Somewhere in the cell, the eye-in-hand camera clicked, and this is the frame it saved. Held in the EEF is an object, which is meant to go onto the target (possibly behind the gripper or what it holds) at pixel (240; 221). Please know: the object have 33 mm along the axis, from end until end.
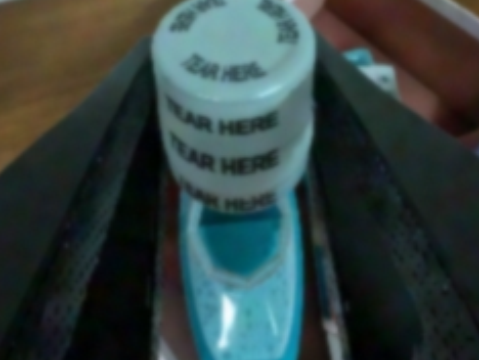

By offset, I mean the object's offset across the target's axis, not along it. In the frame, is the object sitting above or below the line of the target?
Above

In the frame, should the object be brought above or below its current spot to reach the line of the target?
Below

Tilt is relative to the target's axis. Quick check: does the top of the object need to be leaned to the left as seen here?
No.

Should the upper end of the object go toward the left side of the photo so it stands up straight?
No

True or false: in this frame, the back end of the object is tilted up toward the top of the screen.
True

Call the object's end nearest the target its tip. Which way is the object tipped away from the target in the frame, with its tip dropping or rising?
dropping

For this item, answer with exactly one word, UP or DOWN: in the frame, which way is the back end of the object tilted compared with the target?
UP
